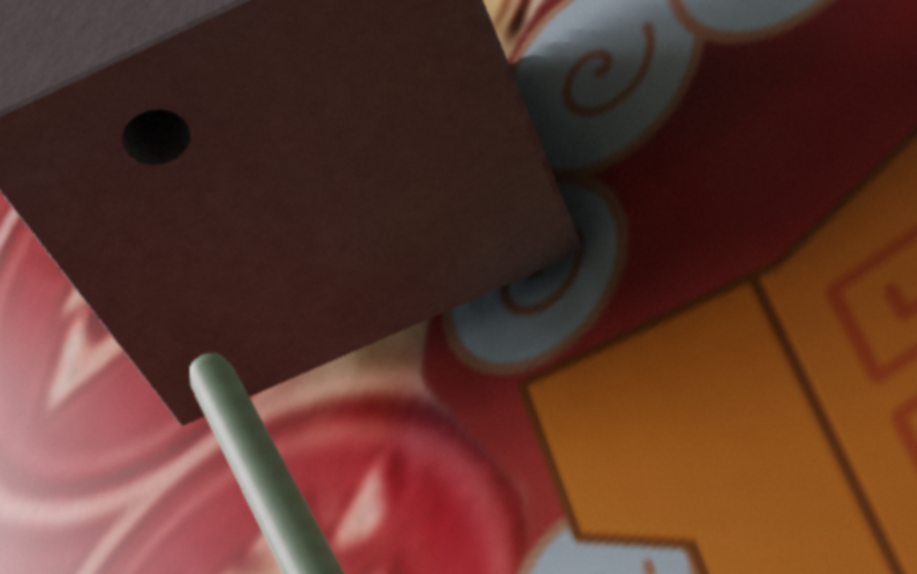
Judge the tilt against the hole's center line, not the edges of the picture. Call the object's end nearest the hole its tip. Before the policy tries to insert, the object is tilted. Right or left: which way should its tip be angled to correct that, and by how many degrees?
Right, 10 degrees
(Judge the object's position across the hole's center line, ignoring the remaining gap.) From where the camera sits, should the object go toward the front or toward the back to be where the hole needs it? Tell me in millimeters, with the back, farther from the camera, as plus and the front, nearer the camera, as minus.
+4 mm
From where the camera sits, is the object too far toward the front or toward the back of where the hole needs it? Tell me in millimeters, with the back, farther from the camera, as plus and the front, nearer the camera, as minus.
-4 mm
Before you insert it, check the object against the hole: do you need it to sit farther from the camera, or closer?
Farther
